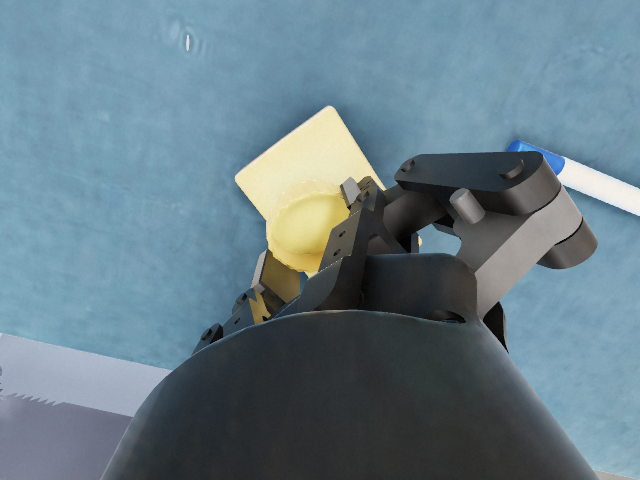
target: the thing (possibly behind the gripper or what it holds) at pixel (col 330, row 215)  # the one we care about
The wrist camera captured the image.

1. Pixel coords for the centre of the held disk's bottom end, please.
(311, 219)

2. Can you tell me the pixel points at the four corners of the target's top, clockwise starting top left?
(227, 181), (331, 103), (425, 245), (329, 306)

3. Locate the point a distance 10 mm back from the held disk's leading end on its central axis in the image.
(315, 230)

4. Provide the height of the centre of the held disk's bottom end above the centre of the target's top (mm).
30 mm

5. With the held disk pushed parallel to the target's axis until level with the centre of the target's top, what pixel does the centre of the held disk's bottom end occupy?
(311, 203)

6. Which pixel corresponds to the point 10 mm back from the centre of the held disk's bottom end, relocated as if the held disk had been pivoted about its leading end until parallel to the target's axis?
(311, 226)

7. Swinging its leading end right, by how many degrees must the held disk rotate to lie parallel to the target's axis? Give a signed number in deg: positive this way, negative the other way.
10

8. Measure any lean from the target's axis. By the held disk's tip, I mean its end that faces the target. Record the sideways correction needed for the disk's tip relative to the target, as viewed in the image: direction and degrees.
Right, 10°

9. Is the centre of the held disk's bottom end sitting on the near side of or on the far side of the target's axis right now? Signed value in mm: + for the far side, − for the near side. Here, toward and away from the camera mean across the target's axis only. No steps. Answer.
-8

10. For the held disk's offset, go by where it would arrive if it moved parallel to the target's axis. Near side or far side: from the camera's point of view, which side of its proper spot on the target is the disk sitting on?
Near side

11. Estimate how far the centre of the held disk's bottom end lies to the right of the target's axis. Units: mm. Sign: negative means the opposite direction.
-10

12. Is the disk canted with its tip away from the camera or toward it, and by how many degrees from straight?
Tip toward the camera, 16°

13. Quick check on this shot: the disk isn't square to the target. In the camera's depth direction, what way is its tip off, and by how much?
Toward the camera, 16°
